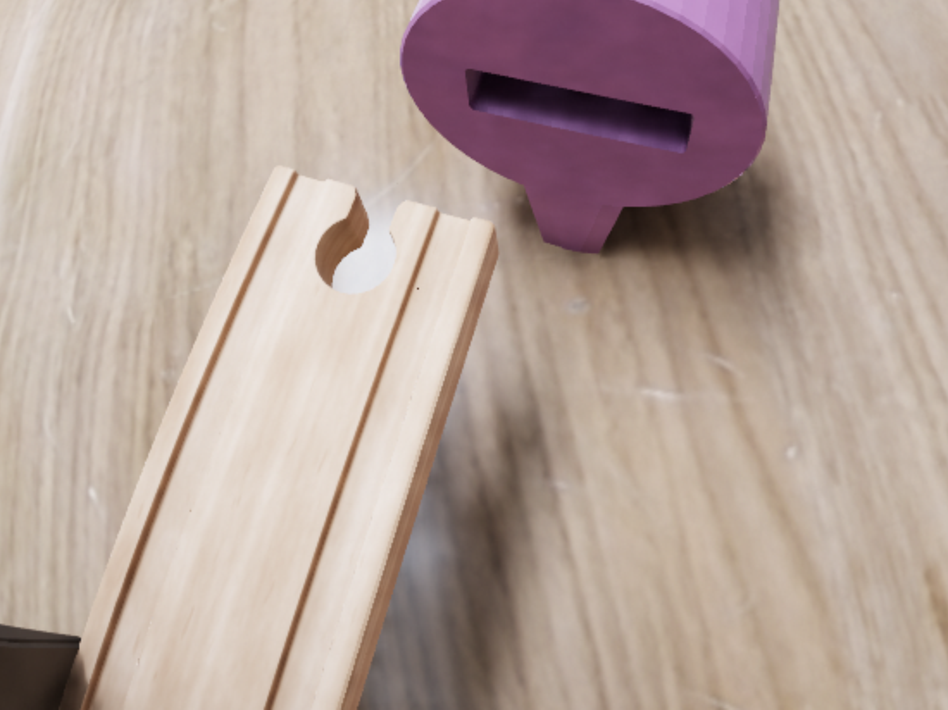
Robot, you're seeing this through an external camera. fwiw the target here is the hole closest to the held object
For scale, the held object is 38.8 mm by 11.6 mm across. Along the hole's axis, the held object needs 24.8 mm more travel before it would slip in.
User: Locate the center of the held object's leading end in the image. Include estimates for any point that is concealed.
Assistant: [386, 207]
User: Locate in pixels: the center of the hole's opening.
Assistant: [576, 112]
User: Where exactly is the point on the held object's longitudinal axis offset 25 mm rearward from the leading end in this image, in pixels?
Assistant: [333, 344]
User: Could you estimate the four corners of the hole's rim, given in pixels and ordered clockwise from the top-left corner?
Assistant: [464, 67], [695, 114], [685, 153], [469, 109]
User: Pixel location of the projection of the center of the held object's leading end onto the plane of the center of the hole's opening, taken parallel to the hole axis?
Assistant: [433, 89]
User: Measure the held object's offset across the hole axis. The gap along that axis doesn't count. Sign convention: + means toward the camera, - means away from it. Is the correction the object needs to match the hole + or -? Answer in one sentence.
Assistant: The correction is +.
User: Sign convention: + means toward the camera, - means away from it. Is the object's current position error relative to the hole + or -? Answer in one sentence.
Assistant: The error is -.
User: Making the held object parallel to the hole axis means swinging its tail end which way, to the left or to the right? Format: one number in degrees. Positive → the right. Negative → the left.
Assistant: 1
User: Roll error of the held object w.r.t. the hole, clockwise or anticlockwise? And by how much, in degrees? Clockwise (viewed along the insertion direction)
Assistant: 1° anticlockwise
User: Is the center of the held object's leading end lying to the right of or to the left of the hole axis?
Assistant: Left
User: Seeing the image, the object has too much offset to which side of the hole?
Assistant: The left
